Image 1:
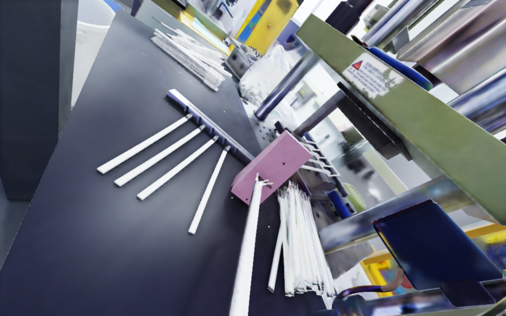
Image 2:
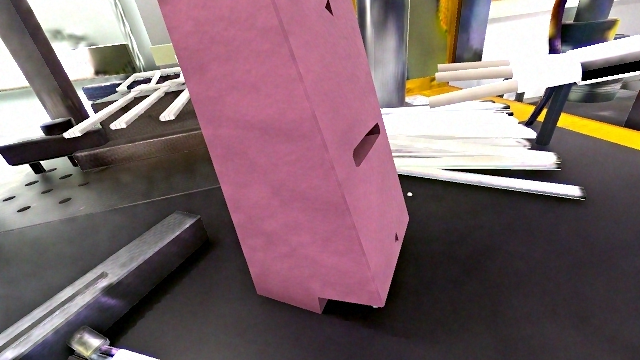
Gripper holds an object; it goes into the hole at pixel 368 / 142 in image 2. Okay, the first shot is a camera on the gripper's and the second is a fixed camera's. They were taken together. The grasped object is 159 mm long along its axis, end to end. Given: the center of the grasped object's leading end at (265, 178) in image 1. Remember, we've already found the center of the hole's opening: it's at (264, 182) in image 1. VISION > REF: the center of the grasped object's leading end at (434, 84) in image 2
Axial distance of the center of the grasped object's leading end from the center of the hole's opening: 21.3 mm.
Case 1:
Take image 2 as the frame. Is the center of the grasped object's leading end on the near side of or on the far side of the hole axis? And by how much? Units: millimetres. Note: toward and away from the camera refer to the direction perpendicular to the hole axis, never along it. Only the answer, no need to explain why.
near side, 13.0 mm

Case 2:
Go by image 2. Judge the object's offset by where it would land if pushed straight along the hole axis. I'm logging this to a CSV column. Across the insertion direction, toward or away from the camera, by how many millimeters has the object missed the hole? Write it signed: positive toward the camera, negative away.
13.0

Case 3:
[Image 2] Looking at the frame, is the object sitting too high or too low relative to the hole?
Too high

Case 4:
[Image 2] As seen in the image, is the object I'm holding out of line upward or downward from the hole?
upward

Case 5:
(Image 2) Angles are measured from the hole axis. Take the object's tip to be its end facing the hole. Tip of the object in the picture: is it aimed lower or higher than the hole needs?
higher

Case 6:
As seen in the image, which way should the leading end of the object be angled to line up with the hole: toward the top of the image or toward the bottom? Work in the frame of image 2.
bottom

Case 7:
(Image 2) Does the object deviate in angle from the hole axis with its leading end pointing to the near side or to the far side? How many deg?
near side, 1°
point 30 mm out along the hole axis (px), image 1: (263, 194)
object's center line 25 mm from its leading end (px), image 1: (264, 190)
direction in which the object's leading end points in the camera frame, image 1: [0.10, -0.36, 0.93]
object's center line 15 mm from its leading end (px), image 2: (525, 62)
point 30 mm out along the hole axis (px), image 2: (488, 120)
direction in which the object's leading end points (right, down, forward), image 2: [-0.85, 0.07, 0.52]
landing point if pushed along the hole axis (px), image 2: (342, 108)
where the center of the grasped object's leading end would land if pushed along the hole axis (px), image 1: (265, 170)
